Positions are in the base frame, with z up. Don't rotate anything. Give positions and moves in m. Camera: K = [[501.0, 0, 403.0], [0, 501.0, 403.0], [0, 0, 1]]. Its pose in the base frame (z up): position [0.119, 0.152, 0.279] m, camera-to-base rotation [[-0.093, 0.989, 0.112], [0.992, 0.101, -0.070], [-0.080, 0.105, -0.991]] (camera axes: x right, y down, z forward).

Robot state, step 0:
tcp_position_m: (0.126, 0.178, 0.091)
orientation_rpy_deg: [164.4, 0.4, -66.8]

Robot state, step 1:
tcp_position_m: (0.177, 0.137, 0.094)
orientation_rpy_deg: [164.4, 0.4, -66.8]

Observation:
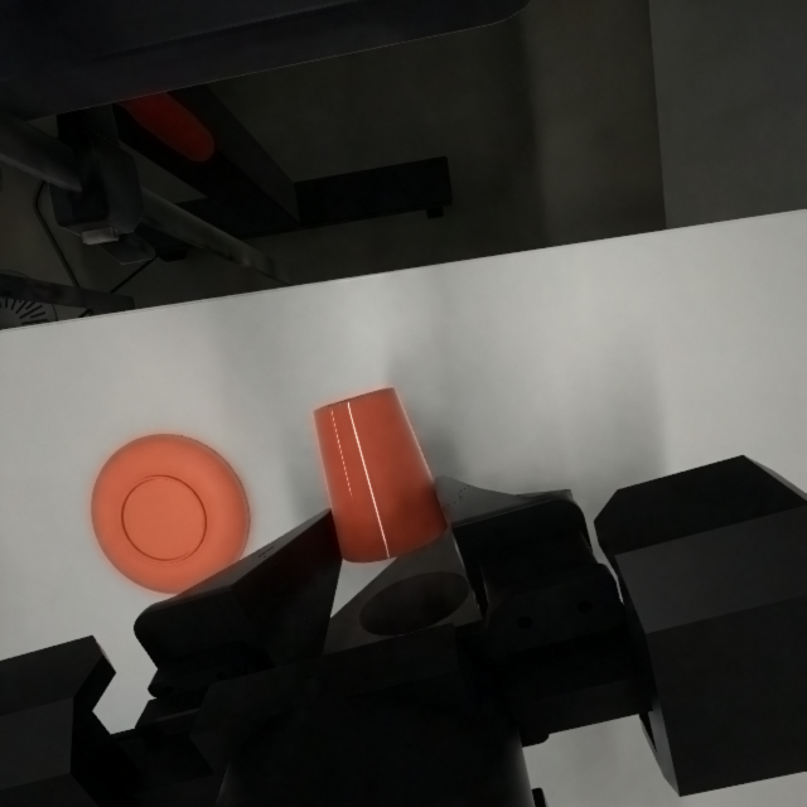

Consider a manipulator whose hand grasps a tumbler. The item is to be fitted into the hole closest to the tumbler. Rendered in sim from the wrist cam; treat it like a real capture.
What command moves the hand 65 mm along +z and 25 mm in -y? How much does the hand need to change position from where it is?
(0.000, -0.025, 0.065)

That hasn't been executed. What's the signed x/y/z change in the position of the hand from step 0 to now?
(0.051, -0.041, 0.003)

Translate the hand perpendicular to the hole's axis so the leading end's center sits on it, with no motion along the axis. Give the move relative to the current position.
(0.000, 0.000, 0.002)
